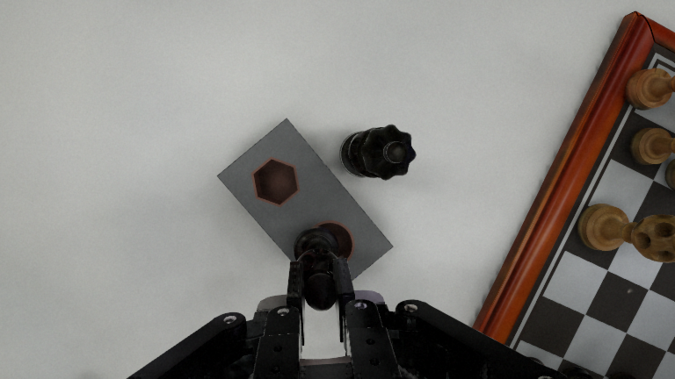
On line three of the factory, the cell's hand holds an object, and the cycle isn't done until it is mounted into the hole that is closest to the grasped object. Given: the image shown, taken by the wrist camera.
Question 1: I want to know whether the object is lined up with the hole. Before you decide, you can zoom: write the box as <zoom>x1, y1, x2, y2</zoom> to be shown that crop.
<zoom>240, 220, 370, 350</zoom>
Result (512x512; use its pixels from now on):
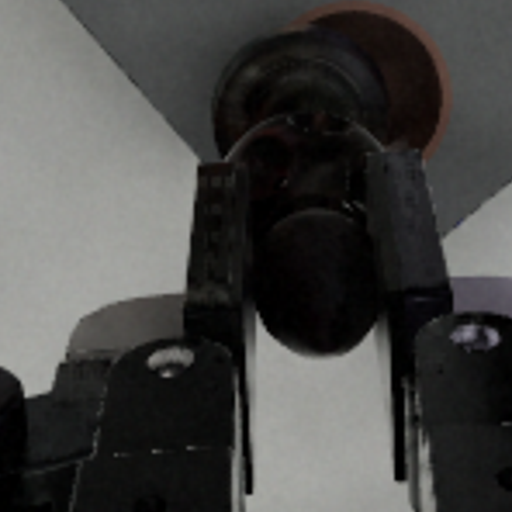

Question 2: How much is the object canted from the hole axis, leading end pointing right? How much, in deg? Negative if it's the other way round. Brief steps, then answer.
Leading end at [301, 109]
50 mm back along its center line: [304, 219]
If it were straight, that would be at [302, 201]
The difference has a component of 2.2 px right
At about 7.45 px/mm, that's 2.2 / 7.45 = 0.3 mm
Its back end leans asin(0.3 / 50) = 0° that way
Answer: 0

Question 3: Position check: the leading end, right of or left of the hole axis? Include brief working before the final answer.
Leading end at [301, 109], hole at [352, 99]
Gap along the axis ≈ 4.4 mm
Pushed straight in, it lands at [301, 103]
Its miss has a component of 51.9 px left
Scale that way ≈ 5.79 px/mm
Offset = 51.9 / 5.79 = 9.0 mm
Answer: Left

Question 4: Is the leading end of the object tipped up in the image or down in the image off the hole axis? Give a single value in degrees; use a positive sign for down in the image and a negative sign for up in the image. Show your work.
Leading end at [301, 109]
50 mm back along its center line: [304, 219]
If it were straight, that would be at [302, 201]
The difference has a component of 18.6 px down in the image
At about 7.26 px/mm, that's 18.6 / 7.26 = 2.6 mm
Its back end leans asin(2.6 / 50) = 3° that way, so its leading end points up in the image
Answer: -3
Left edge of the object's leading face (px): [211, 111]
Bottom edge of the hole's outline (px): [353, 186]
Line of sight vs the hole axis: 14 deg
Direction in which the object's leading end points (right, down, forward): [-0.07, -0.14, 0.99]
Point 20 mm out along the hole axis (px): [357, 129]
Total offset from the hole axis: 9.0 mm
